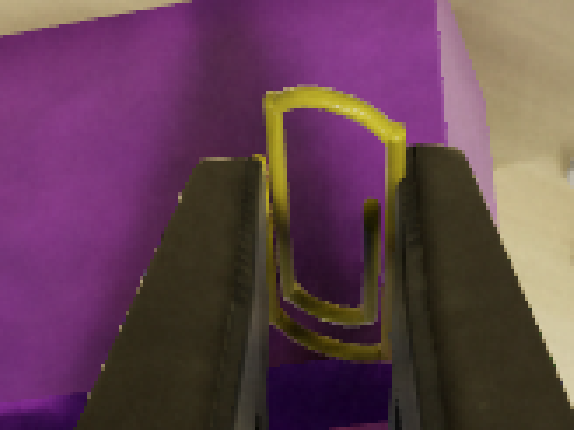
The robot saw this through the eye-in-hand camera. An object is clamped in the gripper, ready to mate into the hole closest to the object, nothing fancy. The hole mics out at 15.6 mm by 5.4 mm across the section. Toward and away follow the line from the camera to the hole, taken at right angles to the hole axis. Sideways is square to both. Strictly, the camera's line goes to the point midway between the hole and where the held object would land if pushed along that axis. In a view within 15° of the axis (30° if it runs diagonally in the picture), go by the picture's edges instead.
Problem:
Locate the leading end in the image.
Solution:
[330, 350]
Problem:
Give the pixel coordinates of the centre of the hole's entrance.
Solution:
[309, 395]
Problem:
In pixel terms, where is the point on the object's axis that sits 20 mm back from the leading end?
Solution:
[327, 242]
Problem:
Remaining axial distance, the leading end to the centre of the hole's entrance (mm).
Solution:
0.9 mm
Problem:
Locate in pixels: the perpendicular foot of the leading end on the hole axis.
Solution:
[306, 390]
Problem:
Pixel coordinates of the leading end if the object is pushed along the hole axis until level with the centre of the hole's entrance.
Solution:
[333, 356]
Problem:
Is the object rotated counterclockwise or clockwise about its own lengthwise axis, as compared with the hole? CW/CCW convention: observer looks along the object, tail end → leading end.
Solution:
clockwise
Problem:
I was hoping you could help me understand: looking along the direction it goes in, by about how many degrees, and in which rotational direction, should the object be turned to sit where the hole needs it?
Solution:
17° counterclockwise
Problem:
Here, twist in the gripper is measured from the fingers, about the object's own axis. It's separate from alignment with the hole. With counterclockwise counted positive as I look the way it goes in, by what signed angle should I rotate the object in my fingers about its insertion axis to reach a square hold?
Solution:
17°
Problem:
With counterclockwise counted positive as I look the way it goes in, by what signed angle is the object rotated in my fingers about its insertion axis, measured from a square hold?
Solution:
-17°
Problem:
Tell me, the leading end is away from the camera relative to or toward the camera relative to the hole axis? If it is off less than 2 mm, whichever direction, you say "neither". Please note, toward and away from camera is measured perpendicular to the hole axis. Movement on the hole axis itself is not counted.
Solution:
neither
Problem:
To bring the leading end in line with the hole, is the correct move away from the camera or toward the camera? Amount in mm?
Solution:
1.3 mm toward
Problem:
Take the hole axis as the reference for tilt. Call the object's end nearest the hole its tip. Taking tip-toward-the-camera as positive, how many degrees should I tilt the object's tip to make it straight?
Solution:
12 degrees
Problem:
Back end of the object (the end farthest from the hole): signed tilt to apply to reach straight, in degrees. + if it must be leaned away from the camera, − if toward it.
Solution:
12°
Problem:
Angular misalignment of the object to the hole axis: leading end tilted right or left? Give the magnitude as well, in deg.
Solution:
10 degrees left
